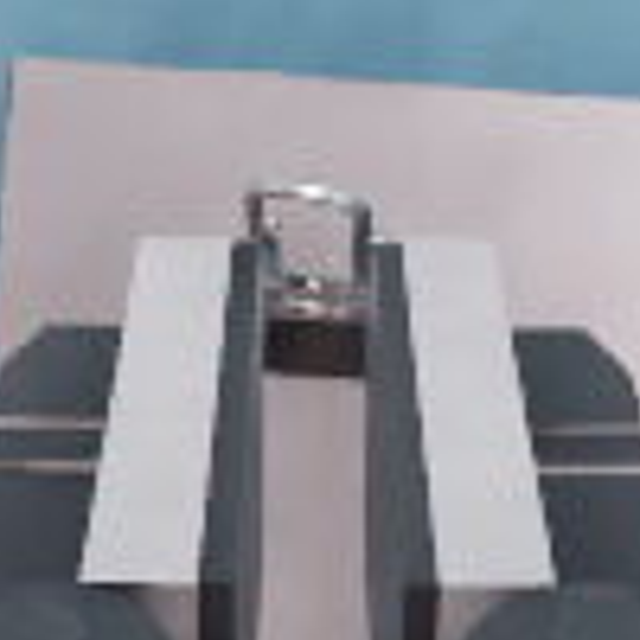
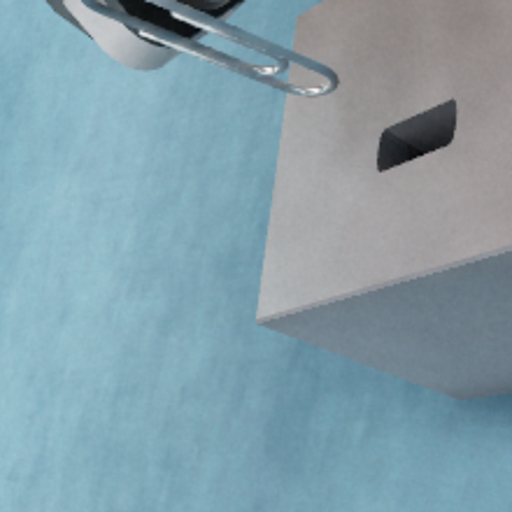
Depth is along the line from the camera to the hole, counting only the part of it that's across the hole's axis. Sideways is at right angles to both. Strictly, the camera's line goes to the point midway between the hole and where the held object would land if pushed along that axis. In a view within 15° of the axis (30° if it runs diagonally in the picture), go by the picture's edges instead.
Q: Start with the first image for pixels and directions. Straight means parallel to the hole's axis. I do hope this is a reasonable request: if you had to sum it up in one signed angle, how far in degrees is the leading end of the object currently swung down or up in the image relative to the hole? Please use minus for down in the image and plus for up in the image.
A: -5.4°

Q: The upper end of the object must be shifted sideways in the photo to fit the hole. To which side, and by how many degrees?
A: Left, 5.4°

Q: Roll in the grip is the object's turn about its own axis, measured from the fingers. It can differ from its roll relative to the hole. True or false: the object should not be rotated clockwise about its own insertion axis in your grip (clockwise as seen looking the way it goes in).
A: True

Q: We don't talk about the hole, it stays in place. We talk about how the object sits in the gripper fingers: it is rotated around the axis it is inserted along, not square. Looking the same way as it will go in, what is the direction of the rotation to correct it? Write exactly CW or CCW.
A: CCW

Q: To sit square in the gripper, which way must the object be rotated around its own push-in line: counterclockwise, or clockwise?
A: It must be rotated counterclockwise, by 10.5 degrees.

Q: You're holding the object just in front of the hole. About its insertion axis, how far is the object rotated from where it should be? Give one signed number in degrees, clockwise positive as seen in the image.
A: +5.7°

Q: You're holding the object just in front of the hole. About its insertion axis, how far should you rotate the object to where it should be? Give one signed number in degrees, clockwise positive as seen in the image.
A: -5.7°
